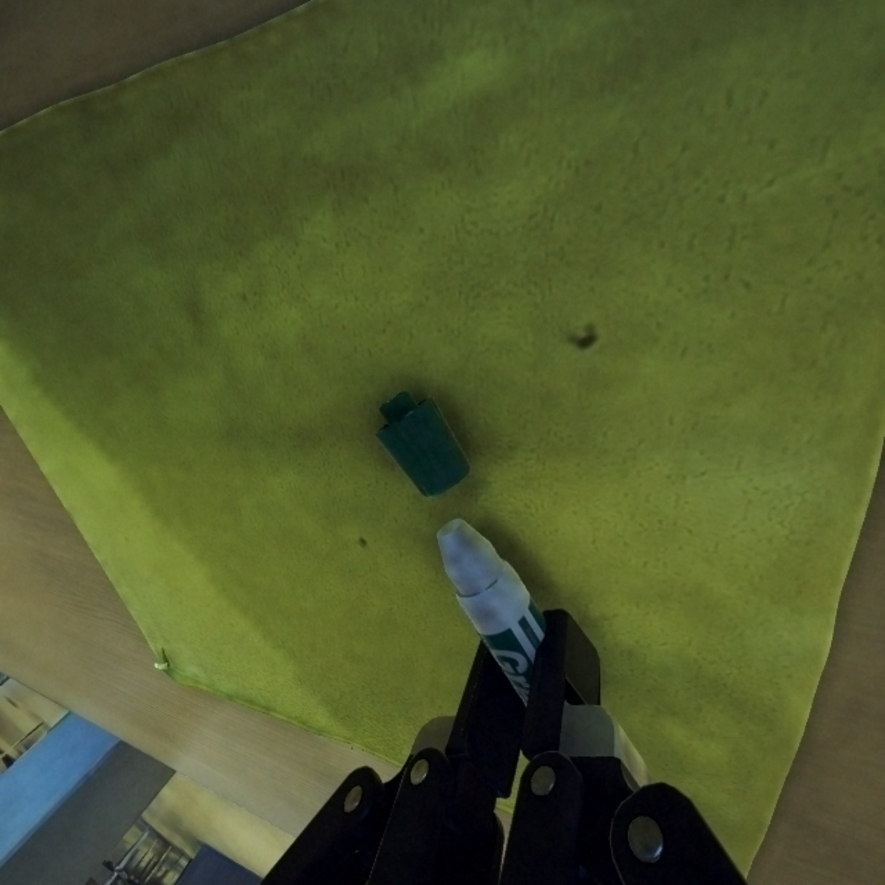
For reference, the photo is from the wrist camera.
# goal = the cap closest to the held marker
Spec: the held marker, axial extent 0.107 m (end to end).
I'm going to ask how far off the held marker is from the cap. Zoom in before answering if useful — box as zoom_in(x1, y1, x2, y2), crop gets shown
zoom_in(330, 440, 570, 680)
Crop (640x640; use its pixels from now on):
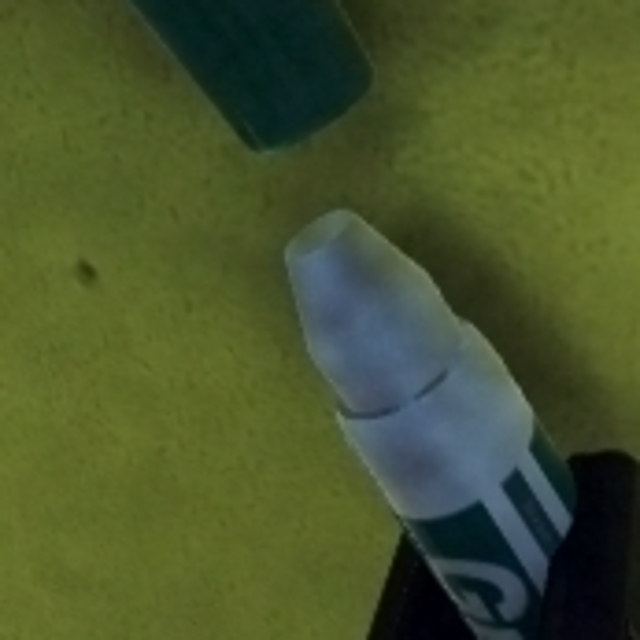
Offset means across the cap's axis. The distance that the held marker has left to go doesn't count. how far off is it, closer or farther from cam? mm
closer, 8.3 mm
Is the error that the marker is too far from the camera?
No
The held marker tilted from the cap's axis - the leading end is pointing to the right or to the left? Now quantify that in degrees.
Right, 2°
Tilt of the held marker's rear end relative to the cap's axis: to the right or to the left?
Left
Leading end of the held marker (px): (318, 233)
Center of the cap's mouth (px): (313, 110)
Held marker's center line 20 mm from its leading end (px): (418, 391)
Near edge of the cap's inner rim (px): (326, 124)
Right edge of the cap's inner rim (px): (369, 71)
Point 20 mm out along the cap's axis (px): (411, 254)
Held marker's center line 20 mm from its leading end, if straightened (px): (422, 383)
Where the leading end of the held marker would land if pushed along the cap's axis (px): (271, 166)
